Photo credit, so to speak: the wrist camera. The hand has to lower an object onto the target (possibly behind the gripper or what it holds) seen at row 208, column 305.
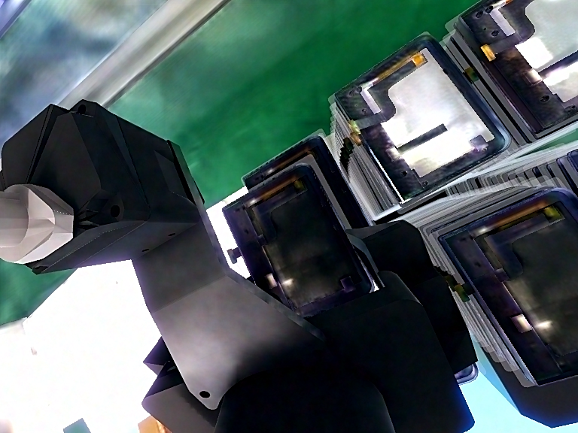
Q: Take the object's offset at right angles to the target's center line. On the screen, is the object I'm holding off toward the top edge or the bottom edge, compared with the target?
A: bottom

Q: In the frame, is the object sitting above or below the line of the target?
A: Below

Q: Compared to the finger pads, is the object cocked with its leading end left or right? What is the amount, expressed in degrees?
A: 0 degrees

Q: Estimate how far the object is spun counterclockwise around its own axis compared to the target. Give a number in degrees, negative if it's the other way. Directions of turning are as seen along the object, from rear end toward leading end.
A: 0

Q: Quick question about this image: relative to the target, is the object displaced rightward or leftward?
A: It's displaced leftward.

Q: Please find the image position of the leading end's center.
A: [294, 245]

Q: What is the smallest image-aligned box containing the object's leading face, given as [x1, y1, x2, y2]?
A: [219, 153, 387, 337]

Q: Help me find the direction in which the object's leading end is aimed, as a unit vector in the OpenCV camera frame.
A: [0.24, 0.03, 0.97]

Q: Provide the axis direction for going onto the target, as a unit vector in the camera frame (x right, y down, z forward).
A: [0.25, 0.03, 0.97]

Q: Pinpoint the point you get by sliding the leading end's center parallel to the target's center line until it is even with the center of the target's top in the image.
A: [298, 243]

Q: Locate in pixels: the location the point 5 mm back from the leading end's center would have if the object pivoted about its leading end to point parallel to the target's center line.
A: [292, 246]
